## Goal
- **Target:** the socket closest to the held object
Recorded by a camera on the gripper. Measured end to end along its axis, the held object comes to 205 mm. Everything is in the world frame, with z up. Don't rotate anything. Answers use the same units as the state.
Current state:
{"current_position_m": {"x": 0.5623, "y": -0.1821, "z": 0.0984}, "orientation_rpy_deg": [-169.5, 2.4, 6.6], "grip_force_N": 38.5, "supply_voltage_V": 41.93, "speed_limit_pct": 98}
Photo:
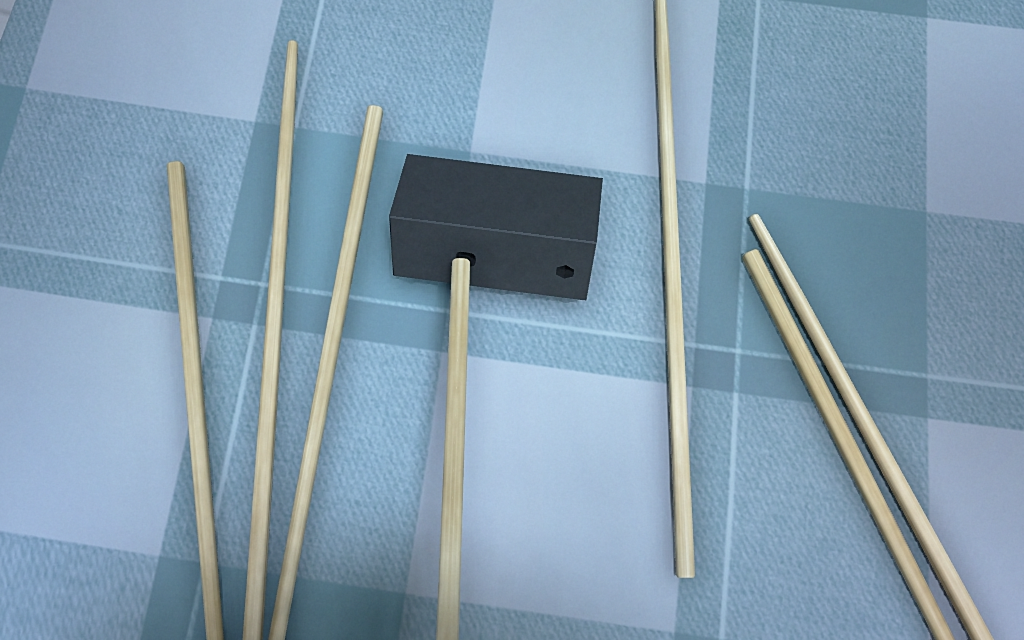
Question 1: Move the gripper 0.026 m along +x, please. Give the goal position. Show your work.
Now at {"x": 0.5623, "y": -0.1821, "z": 0.0984}
Move by {"x": 0.0260, "y": 0.0000, "z": 0.0000}
x: 0.5623 + 0.0260 = 0.5883
y: -0.1821 + 0.0000 = -0.1821
z: 0.0984 + 0.0000 = 0.0984
Answer: {"x": 0.5883, "y": -0.1821, "z": 0.0984}
